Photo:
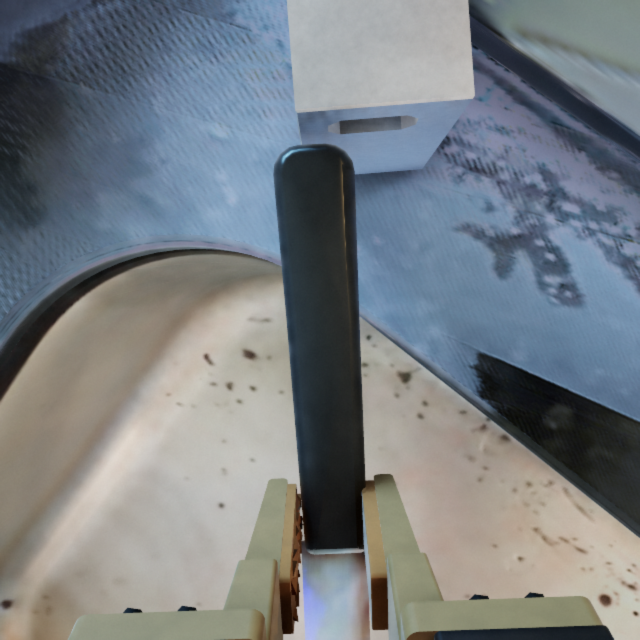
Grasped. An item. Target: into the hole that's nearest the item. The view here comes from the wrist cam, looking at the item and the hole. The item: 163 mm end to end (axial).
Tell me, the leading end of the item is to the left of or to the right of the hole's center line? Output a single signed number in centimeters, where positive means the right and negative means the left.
-1.36
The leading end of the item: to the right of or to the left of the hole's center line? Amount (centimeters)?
left, 1.36 cm
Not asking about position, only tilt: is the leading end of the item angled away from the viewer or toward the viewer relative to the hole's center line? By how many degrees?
toward, 1 deg
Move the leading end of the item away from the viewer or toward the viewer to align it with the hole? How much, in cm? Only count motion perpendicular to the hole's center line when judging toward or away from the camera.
toward, 0.13 cm
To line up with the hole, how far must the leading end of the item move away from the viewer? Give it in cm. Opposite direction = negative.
-0.13
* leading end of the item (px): [311, 146]
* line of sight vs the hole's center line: 77 deg
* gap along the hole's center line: 0.30 cm
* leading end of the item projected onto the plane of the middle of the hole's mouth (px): [310, 132]
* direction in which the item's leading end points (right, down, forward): [-0.06, -1.00, -0.05]
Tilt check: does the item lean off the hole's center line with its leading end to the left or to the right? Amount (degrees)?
right, 1 deg
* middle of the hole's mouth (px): [372, 125]
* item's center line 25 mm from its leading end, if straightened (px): [320, 259]
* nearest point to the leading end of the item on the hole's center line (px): [373, 139]
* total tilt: 2 deg
